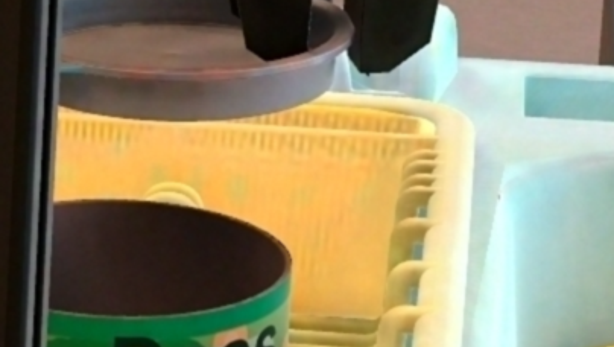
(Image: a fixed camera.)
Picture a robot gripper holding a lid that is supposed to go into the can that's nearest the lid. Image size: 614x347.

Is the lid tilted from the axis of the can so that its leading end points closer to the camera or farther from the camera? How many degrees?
0.5° closer

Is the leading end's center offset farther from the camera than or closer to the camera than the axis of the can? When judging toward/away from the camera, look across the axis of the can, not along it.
farther

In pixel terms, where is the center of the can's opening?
[119, 256]

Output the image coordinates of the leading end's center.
[175, 74]

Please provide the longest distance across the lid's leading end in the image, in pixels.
319

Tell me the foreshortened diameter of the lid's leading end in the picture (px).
91

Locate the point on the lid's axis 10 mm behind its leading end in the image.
[175, 22]

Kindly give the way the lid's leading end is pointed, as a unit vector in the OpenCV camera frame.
[-0.04, 0.95, 0.31]

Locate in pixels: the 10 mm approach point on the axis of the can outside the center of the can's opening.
[120, 205]

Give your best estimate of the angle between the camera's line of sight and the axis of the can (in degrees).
69.9

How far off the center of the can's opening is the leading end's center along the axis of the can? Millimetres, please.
32.2 mm

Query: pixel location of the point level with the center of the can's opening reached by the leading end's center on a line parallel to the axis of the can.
[169, 239]

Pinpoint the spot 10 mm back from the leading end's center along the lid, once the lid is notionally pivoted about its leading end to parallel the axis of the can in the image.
[177, 22]
